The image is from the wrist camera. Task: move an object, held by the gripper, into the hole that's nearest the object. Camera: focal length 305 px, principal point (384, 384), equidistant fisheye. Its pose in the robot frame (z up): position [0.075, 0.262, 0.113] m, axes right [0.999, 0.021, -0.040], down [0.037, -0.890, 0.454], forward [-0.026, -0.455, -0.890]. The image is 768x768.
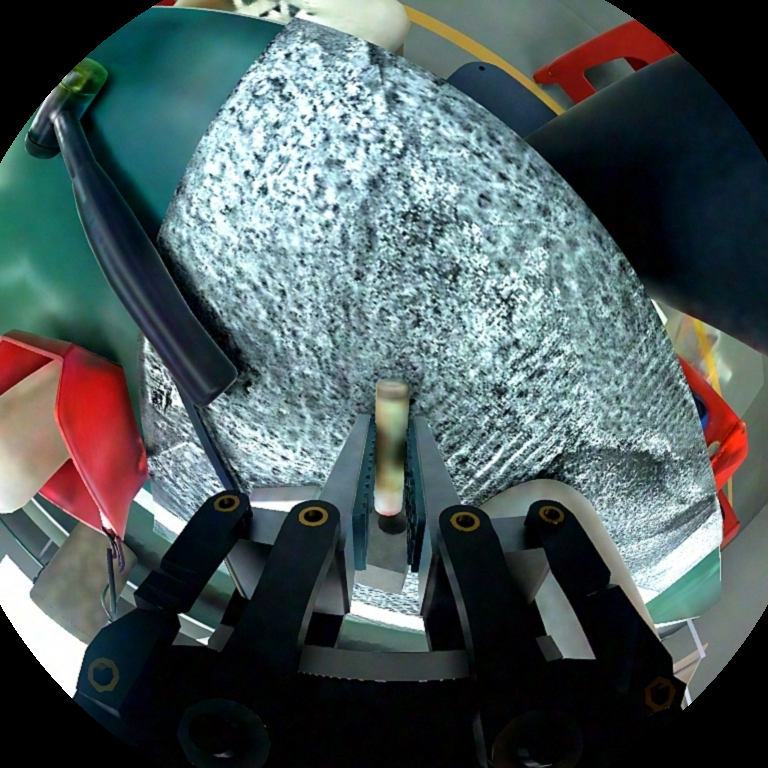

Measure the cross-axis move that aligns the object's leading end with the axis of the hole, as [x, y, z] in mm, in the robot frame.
[2.5, 0.0, 6.8]
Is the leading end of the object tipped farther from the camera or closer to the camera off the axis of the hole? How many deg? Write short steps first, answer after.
Leading end at (388, 508)
50 mm back along its center line: (392, 410)
If it were straight, that would be at (392, 420)
The difference has a component of 10.3 px farther from the camera
At about 1.44 px/mm, that's 10.3 / 1.44 = 7.2 mm
Its back end leans asin(7.2 / 50) = 8° that way, so its leading end points closer to the camera
Answer: closer, 8°
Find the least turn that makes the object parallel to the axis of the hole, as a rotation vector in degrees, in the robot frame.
[8, 0, 0]
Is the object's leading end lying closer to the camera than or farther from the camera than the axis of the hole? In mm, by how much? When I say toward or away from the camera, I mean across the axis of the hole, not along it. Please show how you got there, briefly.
Leading end at (388, 508), hole at (393, 522)
Gap along the axis ≈ 1.9 mm
Pushed straight in, it lands at (388, 510)
Its miss has a component of 11.1 px farther from the camera
Scale that way ≈ 1.66 px/mm
Offset = 11.1 / 1.66 = 6.7 mm
Answer: farther, 6.7 mm
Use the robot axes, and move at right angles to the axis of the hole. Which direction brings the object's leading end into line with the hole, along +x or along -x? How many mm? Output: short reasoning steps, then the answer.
Move right ≈ 2.7 mm, along [1.00, 0.00, 0.02]
Move farther from the camera ≈ -6.7 mm, along [0.02, 0.00, -1.00]
x: 2.7 × 1.0 + -6.7 × 0.02 = 2.6 mm
Answer: +x, 2.6 mm
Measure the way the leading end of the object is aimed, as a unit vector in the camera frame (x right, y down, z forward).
[-0.02, 0.95, 0.32]
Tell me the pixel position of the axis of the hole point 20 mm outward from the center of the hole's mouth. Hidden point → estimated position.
(395, 493)
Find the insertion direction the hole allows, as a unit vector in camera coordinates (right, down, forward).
[-0.02, 0.89, 0.45]
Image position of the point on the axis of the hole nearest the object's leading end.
(393, 519)
